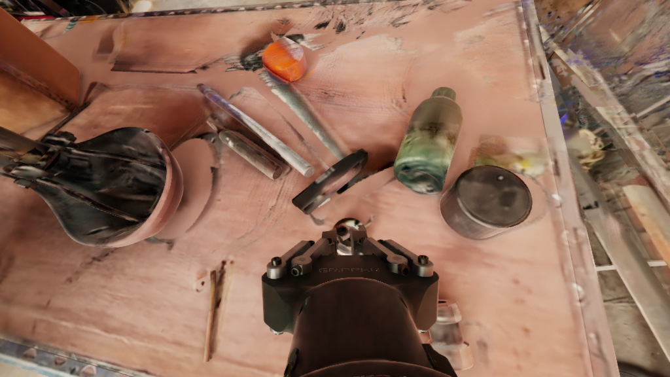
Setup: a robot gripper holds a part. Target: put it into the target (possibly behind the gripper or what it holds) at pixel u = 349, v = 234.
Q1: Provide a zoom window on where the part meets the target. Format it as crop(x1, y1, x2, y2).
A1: crop(300, 190, 400, 290)
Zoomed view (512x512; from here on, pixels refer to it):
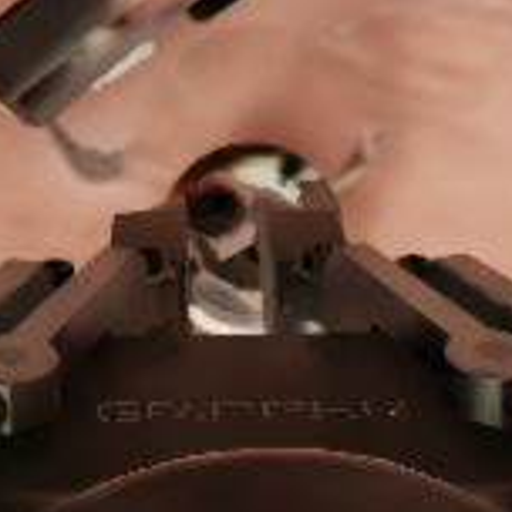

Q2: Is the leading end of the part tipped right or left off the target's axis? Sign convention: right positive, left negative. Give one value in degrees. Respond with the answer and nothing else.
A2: -6
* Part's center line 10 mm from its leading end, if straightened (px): (213, 216)
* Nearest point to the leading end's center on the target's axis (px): (249, 224)
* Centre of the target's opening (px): (250, 228)

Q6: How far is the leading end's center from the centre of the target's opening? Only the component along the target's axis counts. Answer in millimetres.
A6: Unclear from nearly end-on: roughly 1 to 26 mm. A side view would help.

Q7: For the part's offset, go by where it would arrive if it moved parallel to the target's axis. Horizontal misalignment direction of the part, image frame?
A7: left
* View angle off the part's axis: 28°

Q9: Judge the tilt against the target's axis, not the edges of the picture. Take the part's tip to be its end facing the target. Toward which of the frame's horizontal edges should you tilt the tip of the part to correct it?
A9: Toward the top edge

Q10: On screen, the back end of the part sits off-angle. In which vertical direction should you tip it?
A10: Down
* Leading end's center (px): (218, 227)
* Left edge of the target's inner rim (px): (189, 230)
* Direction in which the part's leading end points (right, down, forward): [0.01, 0.63, 0.77]
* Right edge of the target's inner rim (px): (312, 227)
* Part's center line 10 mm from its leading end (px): (218, 203)
